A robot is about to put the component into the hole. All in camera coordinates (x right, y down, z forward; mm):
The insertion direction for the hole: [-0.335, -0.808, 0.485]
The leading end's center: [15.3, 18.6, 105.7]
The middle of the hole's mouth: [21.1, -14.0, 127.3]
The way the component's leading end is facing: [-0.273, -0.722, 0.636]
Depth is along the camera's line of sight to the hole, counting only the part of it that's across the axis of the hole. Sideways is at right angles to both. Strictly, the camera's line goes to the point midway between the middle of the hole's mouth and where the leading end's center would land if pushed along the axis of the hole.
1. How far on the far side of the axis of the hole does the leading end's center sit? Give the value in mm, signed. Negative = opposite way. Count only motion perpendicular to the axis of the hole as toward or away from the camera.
-8.0
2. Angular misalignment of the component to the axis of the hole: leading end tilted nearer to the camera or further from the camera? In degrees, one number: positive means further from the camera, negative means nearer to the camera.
+11
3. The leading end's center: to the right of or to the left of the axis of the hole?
left
